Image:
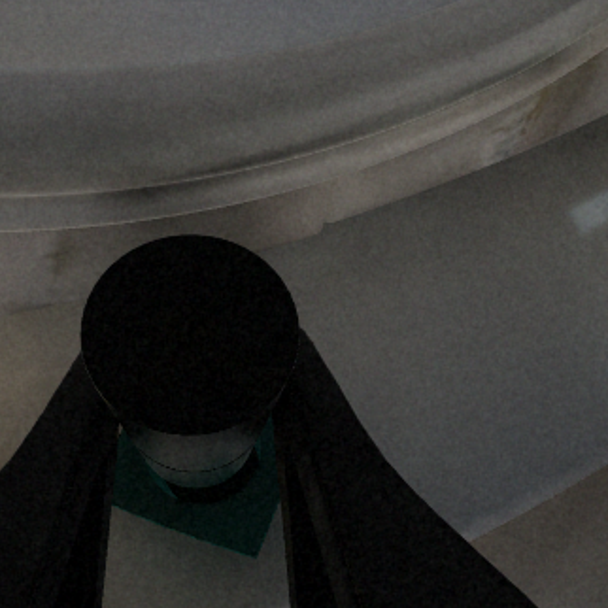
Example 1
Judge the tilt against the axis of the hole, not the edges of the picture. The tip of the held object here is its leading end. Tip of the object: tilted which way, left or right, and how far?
4° to the left
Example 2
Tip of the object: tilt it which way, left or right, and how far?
4° to the right
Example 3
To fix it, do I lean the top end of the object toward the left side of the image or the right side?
Left side
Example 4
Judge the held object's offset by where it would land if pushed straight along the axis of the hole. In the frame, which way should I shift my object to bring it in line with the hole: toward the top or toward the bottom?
bottom
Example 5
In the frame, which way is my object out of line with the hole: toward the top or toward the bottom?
top
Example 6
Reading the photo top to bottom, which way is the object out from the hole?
Toward the top
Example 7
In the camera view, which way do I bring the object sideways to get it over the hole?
To the right
